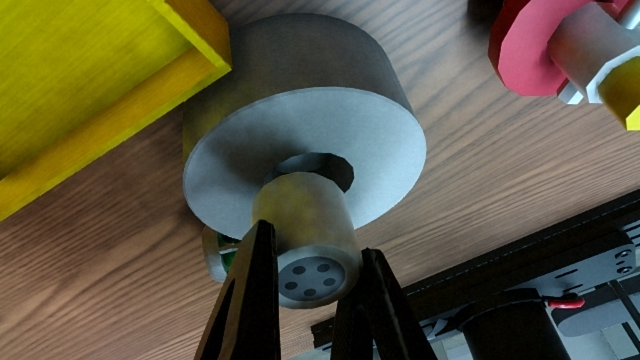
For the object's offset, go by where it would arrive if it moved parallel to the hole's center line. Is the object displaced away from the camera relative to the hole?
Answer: No
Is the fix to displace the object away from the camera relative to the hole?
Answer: Yes
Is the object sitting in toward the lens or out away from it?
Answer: in
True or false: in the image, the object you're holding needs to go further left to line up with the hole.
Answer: False
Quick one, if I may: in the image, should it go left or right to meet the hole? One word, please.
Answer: right
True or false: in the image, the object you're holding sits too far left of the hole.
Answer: True
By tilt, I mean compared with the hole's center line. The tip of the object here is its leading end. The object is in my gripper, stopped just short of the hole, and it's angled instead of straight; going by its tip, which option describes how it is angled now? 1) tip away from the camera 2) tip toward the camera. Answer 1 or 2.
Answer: 1
